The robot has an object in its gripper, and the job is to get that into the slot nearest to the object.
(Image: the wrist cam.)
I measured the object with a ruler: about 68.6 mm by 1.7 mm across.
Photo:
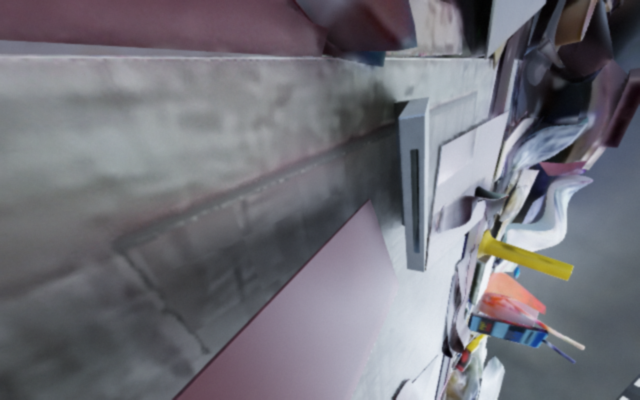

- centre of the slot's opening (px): (415, 208)
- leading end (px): (385, 244)
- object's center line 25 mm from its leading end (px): (369, 270)
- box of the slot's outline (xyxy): [410, 148, 419, 253]
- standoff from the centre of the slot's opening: 7 mm
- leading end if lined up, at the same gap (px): (414, 215)
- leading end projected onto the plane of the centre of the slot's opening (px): (387, 238)

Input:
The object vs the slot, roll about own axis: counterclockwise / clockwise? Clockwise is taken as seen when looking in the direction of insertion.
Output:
counterclockwise

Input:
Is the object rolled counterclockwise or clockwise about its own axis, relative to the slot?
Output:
counterclockwise

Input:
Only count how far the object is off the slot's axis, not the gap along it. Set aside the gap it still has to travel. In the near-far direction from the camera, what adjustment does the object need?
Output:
Move it nearer the camera.

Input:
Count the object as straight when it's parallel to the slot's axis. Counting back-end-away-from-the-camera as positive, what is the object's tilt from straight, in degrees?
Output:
-4 degrees

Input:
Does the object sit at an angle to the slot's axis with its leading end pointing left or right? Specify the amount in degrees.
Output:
10 deg right
